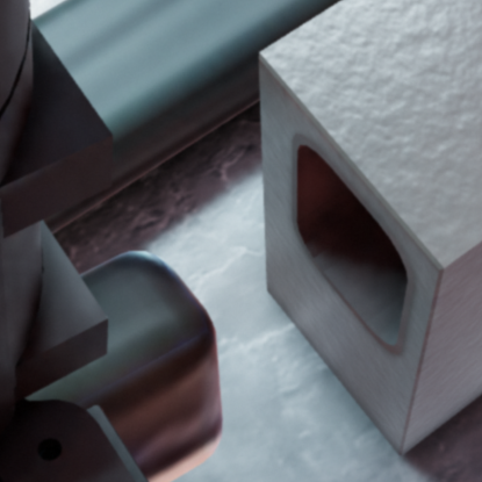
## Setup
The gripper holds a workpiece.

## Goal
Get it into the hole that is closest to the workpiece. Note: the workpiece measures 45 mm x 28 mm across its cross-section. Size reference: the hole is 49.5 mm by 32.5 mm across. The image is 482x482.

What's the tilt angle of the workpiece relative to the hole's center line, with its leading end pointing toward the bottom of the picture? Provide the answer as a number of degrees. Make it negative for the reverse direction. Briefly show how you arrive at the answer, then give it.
Leading end at (196, 341)
20 mm back along its center line: (102, 393)
If it were straight, that would be at (107, 404)
The difference has a component of 10.9 px toward the top of the picture
At about 5.44 px/mm, that's 10.9 / 5.44 = 2.0 mm
Its rear end leans asin(2.0 / 20) = 6° that way, so its leading end points toward the bottom of the picture
Answer: 6
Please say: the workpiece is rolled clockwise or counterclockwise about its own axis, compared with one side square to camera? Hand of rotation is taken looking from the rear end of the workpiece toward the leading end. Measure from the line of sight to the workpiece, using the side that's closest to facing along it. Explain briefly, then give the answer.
Across its leading end, its midline runs from (167, 305) to (226, 379)
Square to the camera, that would run from (170, 293) to (222, 390)
So it's rolled about 32° counterclockwise
Answer: counterclockwise
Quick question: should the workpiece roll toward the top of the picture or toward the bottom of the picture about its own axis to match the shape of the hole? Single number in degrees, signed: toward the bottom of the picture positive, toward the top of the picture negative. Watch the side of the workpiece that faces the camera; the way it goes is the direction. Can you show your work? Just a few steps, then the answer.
Across its leading end, its midline runs from (167, 305) to (226, 379)
Matched to the hole, that would run from (167, 299) to (225, 385)
So it's rolled about 13° toward the top of the picture
Answer: 13
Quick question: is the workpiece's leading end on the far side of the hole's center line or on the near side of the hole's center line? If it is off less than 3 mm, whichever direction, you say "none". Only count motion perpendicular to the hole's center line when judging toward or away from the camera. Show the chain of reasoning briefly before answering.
Leading end at (196, 341), hole at (348, 249)
Gap along the axis ≈ 32.2 mm
Pushed straight in, it lands at (331, 247)
Its miss has a component of 12.5 px to the far side
Scale that way ≈ 1.36 px/mm
Offset = 12.5 / 1.36 = 9.2 mm
Answer: far side
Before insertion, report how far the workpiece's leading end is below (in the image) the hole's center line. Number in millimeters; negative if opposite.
-2.2
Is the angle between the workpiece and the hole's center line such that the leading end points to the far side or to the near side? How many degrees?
6 degrees to the far side
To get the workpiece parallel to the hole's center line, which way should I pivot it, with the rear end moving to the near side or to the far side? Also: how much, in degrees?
6 degrees to the far side
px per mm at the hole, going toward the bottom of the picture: 5.3
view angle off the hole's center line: 75 degrees
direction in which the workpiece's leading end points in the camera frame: [0.80, -0.42, 0.43]
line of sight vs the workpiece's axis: 75 degrees
